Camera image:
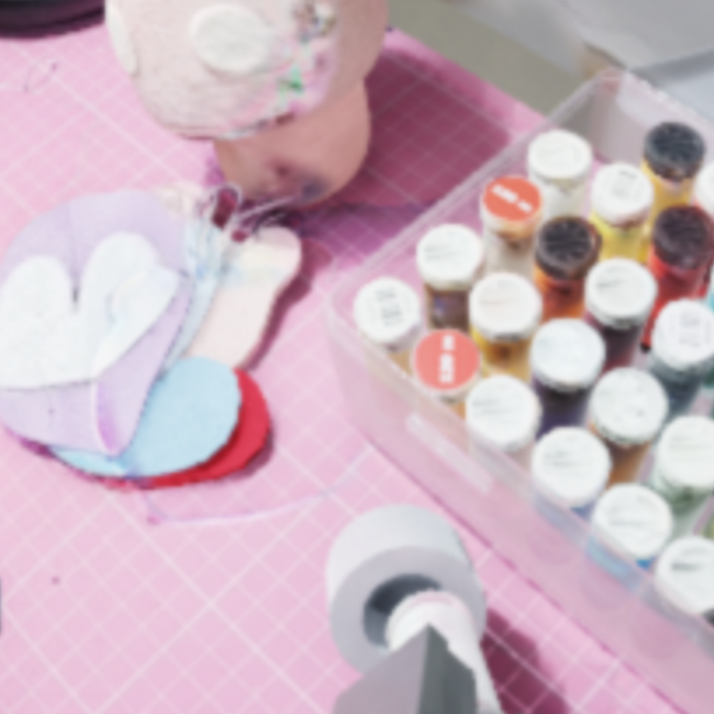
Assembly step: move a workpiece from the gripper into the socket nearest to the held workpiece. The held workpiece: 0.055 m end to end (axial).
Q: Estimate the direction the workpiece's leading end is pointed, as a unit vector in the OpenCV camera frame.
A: [-0.11, -0.14, 0.98]
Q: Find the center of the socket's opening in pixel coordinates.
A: (409, 618)
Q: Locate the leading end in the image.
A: (430, 632)
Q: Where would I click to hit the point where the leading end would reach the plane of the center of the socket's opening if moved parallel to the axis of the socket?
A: (426, 616)
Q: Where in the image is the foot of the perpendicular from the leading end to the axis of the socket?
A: (412, 634)
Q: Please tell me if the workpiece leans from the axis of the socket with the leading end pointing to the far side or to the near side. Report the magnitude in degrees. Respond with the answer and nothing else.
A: far side, 4 deg
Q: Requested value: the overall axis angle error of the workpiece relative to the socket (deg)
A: 4 deg
